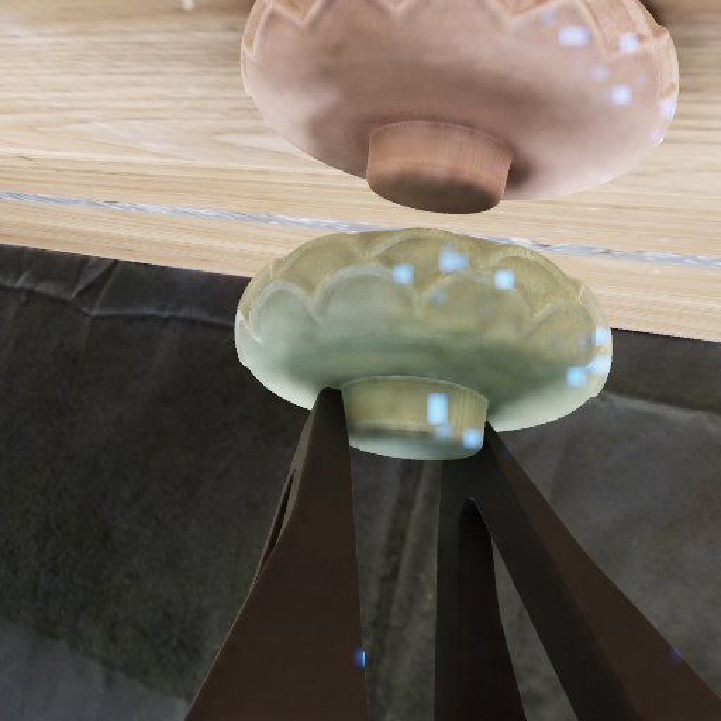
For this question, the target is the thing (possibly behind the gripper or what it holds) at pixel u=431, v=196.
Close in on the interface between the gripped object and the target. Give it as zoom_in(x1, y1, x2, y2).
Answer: zoom_in(190, 40, 640, 490)
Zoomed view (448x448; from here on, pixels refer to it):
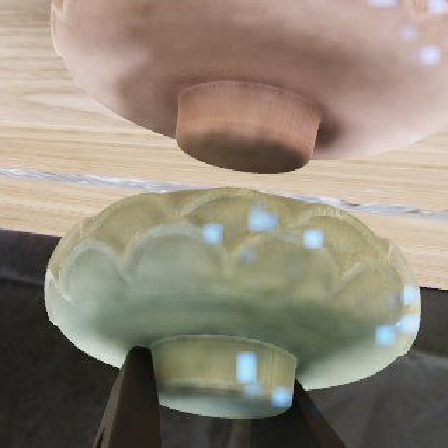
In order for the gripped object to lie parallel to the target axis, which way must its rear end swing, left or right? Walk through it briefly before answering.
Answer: Leading end at (229, 270)
20 mm back along its center line: (220, 370)
If it were straight, that would be at (211, 372)
The difference has a component of 8.1 px right
At about 5.36 px/mm, that's 8.1 / 5.36 = 1.5 mm
Its rear end leans asin(1.5 / 20) = 4° that way, so its leading end points left
=> left
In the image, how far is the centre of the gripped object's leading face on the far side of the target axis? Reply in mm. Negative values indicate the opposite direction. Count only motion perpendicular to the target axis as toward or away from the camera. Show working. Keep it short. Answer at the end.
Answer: Leading end at (229, 270), target at (241, 156)
Gap along the axis ≈ 21.5 mm
Pushed straight on, it lands at (248, 160)
Its miss has a component of 3.4 px farther from the camera
Scale that way ≈ 1.46 px/mm
Offset = 3.4 / 1.46 = 2.3 mm
=> +2.3
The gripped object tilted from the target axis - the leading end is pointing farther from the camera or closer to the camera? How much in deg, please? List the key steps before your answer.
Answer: If it were straight, the gripped object would be seen about 85° from end-on
It's seen about 65° from end-on
Its rear end leans 85 - 65 = 20° closer to the camera, so its leading end points farther from the camera
=> farther, 20°
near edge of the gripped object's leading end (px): (241, 178)
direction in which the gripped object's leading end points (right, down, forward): [0.11, -0.93, 0.34]
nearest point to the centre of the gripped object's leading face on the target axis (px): (221, 268)
